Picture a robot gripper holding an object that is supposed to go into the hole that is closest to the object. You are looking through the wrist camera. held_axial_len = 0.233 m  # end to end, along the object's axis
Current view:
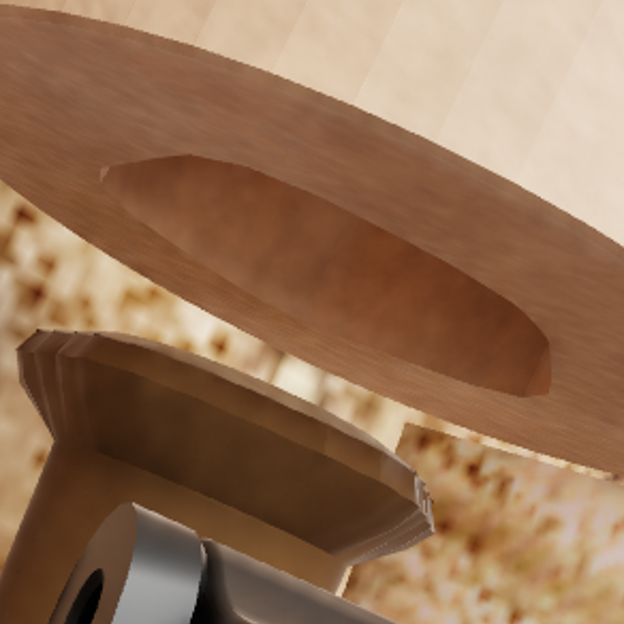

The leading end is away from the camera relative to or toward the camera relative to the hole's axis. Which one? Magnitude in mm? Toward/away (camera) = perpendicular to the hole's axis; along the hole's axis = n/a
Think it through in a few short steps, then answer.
Leading end at (250, 385), hole at (328, 278)
Gap along the axis ≈ 13.6 mm
Pushed straight in, it lands at (301, 281)
Its miss has a component of 14.3 px away from the camera
Scale that way ≈ 2.02 px/mm
Offset = 14.3 / 2.02 = 7.1 mm
Final answer: away, 7.1 mm
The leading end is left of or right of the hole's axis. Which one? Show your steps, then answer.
Leading end at (250, 385), hole at (328, 278)
Gap along the axis ≈ 13.6 mm
Pushed straight in, it lands at (301, 281)
Its miss has a component of 23.5 px left
Scale that way ≈ 8.88 px/mm
Offset = 23.5 / 8.88 = 2.6 mm
Final answer: left
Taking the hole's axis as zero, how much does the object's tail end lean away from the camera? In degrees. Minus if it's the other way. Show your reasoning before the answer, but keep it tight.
If it were straight, the object would be seen about 81° from end-on
It's seen about 82° from end-on
Its tail end leans 82 - 81 = 1° away from the camera, so its leading end points toward the camera
Final answer: 1
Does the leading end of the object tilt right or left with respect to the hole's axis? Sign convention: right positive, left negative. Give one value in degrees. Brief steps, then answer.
Leading end at (250, 385)
10 mm back along its center line: (216, 465)
If it were straight, that would be at (212, 463)
The difference has a component of 4.4 px right
At about 8.82 px/mm, that's 4.4 / 8.82 = 0.5 mm
Its tail end leans asin(0.5 / 10) = 3° that way, so its leading end points left
Final answer: -3
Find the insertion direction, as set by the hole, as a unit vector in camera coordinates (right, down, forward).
[0.45, -0.89, 0.11]
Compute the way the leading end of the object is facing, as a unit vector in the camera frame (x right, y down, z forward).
[0.40, -0.91, 0.10]
